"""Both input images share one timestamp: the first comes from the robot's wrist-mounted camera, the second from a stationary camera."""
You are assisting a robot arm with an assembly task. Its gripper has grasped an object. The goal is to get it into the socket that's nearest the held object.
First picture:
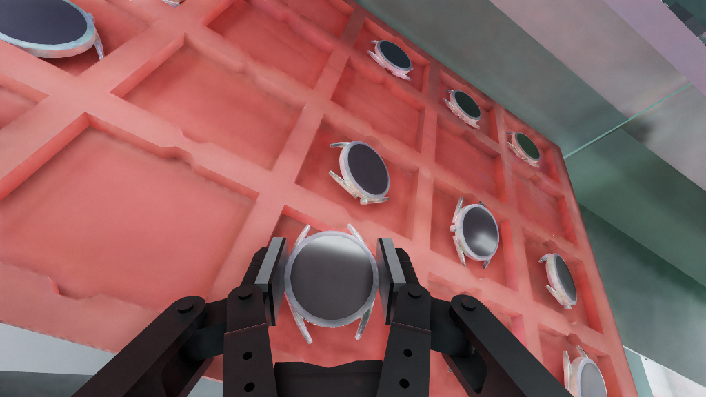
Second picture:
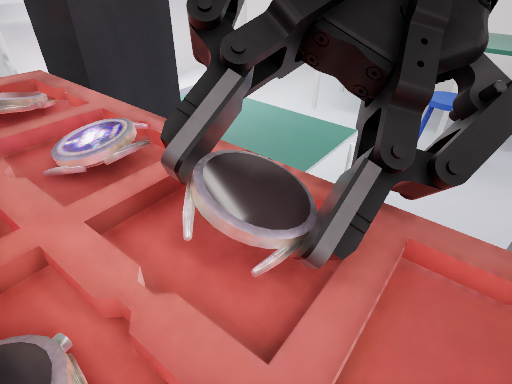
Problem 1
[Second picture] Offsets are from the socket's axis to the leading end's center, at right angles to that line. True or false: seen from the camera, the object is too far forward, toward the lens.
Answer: True
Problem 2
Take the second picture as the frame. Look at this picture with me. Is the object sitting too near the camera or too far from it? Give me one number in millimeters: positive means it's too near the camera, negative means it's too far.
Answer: +6.4 mm
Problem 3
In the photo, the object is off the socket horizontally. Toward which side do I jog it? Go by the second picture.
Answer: The left side
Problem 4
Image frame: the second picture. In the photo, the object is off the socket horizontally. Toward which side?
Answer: The right side
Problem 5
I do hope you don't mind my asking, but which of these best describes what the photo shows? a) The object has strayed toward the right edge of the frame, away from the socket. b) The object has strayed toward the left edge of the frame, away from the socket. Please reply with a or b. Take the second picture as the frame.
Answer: a
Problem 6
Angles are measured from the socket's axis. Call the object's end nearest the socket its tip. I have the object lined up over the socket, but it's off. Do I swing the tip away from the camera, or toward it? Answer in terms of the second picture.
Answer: Toward the camera.
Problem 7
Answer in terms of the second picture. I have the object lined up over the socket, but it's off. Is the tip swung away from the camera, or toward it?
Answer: Away from the camera.
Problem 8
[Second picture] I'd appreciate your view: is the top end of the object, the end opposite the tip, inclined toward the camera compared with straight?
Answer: Yes
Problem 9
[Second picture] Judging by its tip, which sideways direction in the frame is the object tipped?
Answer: Left
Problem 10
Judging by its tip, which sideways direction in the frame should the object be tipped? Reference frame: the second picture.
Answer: Right
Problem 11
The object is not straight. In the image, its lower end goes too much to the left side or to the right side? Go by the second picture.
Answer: left
